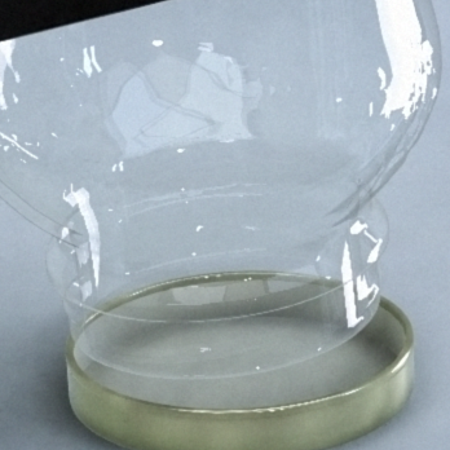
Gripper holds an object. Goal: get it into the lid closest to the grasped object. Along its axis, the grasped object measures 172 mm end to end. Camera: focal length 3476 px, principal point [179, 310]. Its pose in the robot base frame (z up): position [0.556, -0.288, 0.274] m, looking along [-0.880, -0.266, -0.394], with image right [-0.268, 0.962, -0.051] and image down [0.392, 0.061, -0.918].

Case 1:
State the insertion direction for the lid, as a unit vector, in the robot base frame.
[0.00, 0.00, -1.00]
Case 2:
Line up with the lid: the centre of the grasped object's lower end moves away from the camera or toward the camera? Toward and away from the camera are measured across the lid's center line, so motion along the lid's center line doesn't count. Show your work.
Leading end at [225, 314], lid at [239, 338]
Gap along the axis ≈ 5.9 mm
Pushed straight in, it lands at [226, 343]
Its miss has a component of 4.3 px toward the camera
Scale that way ≈ 2.14 px/mm
Offset = 4.3 / 2.14 = 2.0 mm
So: away
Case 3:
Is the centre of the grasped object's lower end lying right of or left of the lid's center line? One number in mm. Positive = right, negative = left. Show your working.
Leading end at [225, 314], lid at [239, 338]
Gap along the axis ≈ 5.9 mm
Pushed straight in, it lands at [226, 343]
Its miss has a component of 12.5 px left
Scale that way ≈ 5.31 px/mm
Offset = 12.5 / 5.31 = 2.4 mm
So: -2.4
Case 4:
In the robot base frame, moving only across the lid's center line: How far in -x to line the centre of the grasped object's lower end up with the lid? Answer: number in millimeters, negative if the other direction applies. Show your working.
Move right ≈ 2.4 mm, along [-0.27, 0.96, 0.00]
Move away from the camera ≈ 2.0 mm, along [-0.96, -0.27, 0.00]
x: 2.4 × -0.27 + 2.0 × -0.96 = -2.6 mm
So: 2.6
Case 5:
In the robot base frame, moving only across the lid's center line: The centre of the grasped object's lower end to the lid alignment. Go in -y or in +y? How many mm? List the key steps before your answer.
Move right ≈ 2.4 mm, along [-0.27, 0.96, 0.00]
Move away from the camera ≈ 2.0 mm, along [-0.96, -0.27, 0.00]
y: 2.4 × 0.96 + 2.0 × -0.27 = 1.8 mm
So: 1.8 mm +y
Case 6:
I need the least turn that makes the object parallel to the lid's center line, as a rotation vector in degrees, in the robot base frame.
[-3, -2, 0]
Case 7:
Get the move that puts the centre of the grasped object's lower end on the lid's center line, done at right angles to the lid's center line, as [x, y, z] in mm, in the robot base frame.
[-2.6, 1.7, 0.0]
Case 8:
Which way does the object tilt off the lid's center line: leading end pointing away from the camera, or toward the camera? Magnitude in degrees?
1° away
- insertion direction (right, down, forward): [0.05, 0.92, 0.39]
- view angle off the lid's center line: 66°
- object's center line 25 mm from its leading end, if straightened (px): [219, 190]
